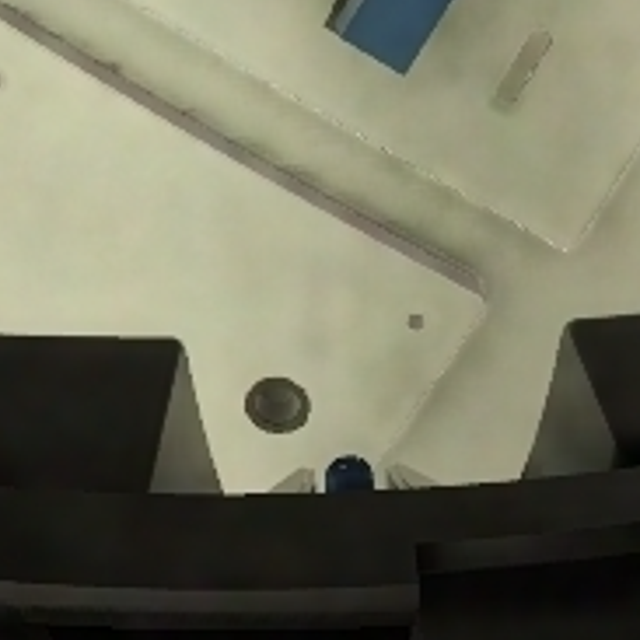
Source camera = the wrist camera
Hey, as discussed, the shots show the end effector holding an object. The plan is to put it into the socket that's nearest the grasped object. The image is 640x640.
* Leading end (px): (349, 474)
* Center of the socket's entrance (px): (277, 406)
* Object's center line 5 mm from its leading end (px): (350, 487)
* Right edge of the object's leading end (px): (373, 474)
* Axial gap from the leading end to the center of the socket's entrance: 24 mm
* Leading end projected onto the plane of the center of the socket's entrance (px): (343, 410)
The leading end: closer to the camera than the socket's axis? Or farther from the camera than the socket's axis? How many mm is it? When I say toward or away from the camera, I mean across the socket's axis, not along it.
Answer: 1 mm farther
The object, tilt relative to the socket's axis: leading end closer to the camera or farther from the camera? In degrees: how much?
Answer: Can't tell exactly from this view: somewhere between 6° closer and 26° farther. A closer look or another angle would help.
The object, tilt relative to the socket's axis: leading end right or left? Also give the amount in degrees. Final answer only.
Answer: 0°
